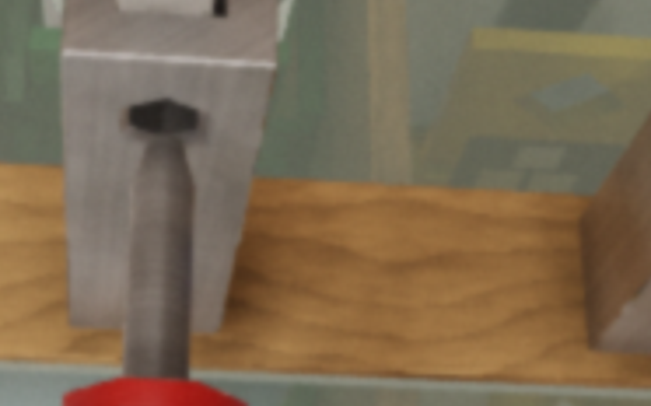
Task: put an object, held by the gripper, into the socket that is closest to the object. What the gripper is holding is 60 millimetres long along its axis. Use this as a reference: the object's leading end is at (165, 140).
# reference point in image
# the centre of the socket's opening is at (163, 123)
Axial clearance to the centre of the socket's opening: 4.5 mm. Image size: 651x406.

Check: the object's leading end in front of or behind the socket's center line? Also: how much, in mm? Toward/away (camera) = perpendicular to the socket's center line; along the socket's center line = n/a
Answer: 4.7 mm in front
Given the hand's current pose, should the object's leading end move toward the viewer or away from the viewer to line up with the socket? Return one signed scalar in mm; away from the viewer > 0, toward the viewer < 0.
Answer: 4.7
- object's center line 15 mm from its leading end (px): (159, 285)
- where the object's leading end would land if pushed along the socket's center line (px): (166, 99)
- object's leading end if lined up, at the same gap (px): (162, 163)
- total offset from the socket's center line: 4.7 mm
